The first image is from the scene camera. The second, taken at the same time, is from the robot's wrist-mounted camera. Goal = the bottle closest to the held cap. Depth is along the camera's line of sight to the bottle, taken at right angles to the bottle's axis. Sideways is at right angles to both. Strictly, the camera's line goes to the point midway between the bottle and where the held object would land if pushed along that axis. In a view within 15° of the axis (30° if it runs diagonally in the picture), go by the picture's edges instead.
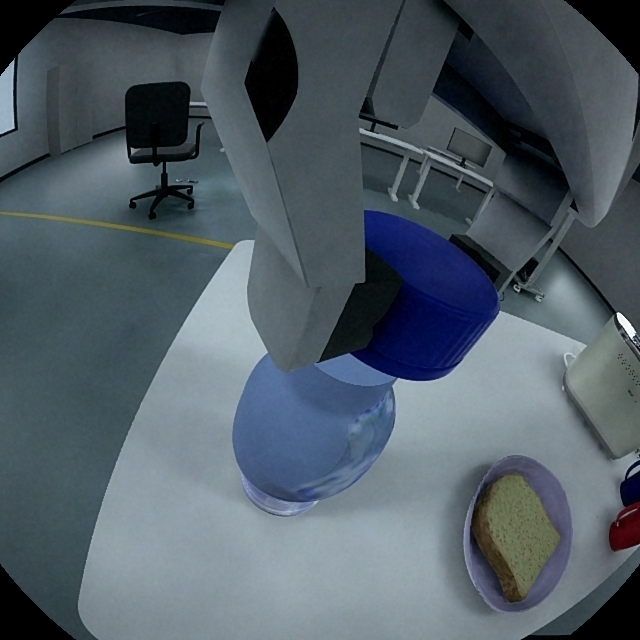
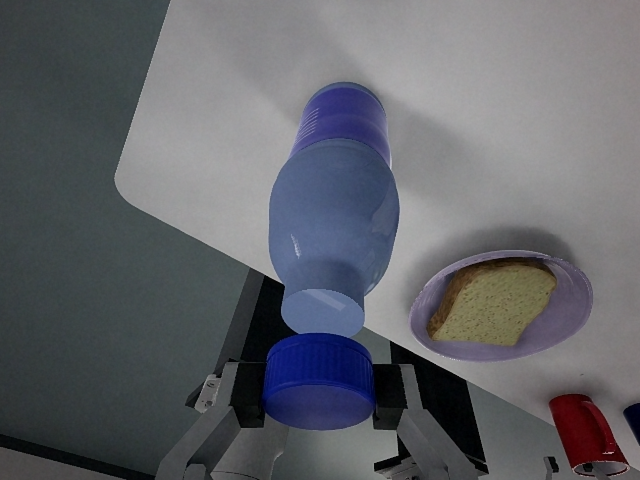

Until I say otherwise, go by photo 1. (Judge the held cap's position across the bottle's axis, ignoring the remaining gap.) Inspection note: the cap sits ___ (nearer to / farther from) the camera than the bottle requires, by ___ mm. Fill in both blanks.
Nearer to, 3.5 mm
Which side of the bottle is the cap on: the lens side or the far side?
the lens side
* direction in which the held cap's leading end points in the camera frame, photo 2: [0.03, -0.65, 0.76]
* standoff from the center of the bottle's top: 16.2 mm
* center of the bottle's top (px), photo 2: [322, 317]
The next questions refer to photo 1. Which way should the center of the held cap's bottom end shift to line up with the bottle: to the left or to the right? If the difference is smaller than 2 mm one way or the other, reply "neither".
left
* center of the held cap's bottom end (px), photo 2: [319, 362]
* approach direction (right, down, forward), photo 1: [-0.23, 0.69, 0.69]
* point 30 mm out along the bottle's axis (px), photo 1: [395, 249]
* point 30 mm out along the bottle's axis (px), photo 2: [315, 388]
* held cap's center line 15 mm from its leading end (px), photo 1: [420, 262]
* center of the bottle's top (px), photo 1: [354, 336]
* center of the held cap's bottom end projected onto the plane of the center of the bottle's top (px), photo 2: [323, 327]
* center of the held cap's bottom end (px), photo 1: [391, 312]
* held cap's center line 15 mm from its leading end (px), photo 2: [318, 401]
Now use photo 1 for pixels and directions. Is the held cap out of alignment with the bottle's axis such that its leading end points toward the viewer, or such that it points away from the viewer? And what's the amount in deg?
toward, 3°
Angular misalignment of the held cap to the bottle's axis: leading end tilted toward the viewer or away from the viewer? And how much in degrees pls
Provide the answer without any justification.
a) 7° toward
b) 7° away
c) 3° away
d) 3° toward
d
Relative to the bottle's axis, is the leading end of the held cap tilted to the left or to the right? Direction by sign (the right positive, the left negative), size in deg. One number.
-2
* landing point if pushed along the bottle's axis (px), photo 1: [368, 353]
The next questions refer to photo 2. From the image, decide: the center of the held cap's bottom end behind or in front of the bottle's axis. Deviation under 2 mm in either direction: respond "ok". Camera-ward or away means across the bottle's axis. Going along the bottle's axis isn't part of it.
behind
